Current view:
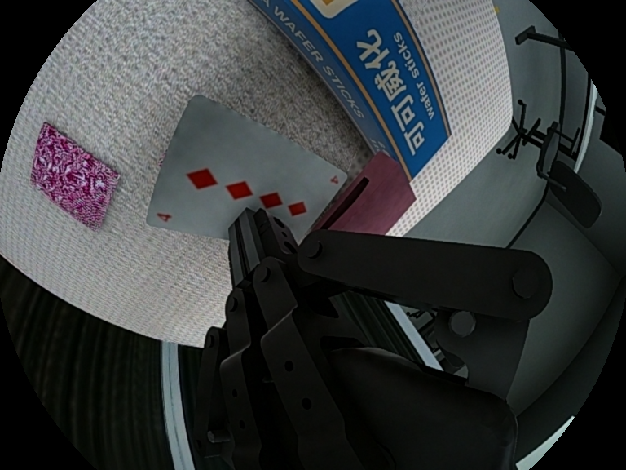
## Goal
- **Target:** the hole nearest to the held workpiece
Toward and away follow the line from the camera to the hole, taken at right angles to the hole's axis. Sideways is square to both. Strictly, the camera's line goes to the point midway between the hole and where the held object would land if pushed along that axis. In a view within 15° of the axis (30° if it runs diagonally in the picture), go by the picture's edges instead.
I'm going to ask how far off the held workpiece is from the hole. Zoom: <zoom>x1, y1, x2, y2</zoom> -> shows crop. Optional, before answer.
<zoom>150, 0, 470, 320</zoom>
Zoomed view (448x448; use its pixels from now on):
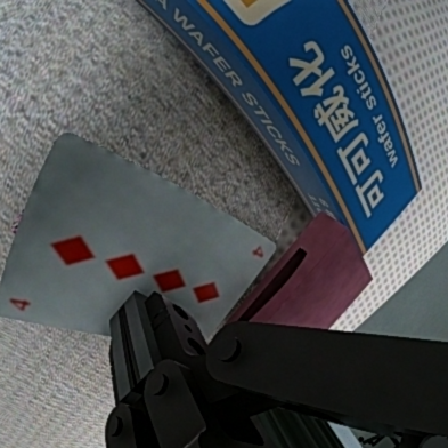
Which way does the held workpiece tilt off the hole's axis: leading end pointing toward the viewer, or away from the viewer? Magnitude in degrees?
6° toward
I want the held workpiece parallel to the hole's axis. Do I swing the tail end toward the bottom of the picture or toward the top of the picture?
up
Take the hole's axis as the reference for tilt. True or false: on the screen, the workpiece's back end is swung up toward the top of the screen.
False
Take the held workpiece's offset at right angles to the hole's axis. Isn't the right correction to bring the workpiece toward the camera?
Yes
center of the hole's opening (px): (255, 308)
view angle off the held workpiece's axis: 43°
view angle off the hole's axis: 33°
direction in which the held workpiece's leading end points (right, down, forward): [0.66, 0.15, 0.73]
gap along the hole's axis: 3.4 mm
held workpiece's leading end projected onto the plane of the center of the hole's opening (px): (241, 303)
